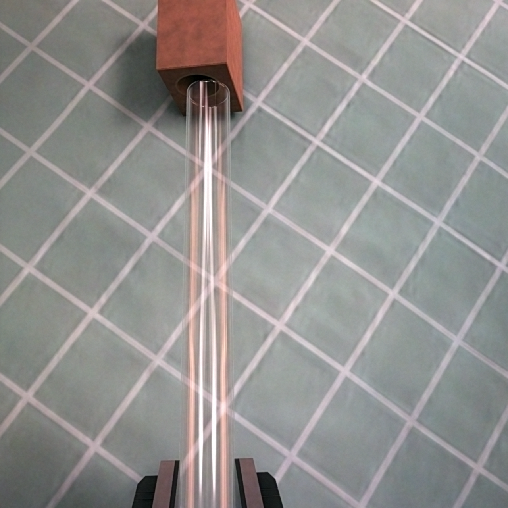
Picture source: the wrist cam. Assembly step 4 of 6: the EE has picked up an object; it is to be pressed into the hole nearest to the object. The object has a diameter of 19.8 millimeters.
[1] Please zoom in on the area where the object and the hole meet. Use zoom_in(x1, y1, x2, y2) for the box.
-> zoom_in(50, 30, 310, 290)
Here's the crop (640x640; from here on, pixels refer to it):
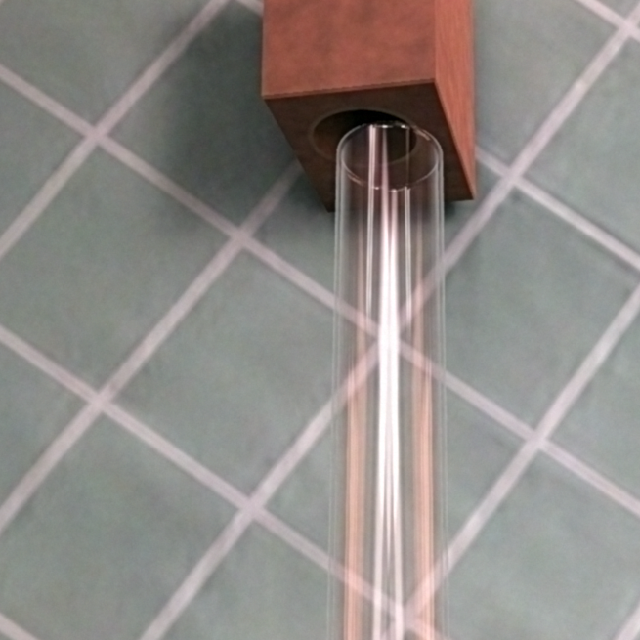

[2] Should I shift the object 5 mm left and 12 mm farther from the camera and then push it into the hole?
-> No. Tilt the object's rear end 8 deg farther from the camera, pivoting on its leading end. Then make that move, and push it straight in.
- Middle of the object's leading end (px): x=389, y=154
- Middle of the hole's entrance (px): x=365, y=138
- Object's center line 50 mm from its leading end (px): x=389, y=389
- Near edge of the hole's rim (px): x=364, y=109
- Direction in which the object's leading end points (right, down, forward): [-0.03, -0.93, 0.36]
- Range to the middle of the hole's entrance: 27.7 cm
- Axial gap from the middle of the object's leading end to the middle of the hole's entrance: 11 mm
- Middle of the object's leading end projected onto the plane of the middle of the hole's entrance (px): x=389, y=104
